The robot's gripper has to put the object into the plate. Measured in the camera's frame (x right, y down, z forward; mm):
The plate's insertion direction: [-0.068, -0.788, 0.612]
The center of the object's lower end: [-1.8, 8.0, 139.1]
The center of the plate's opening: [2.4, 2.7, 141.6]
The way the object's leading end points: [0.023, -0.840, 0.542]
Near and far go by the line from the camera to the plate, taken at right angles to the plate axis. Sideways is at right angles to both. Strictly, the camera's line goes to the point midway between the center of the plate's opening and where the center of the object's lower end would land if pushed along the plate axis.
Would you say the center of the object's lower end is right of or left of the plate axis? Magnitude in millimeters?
5 mm left
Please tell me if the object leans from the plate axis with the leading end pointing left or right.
right
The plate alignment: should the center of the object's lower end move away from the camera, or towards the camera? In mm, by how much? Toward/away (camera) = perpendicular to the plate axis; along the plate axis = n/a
1 mm towards
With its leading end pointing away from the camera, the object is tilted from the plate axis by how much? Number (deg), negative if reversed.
-4.8
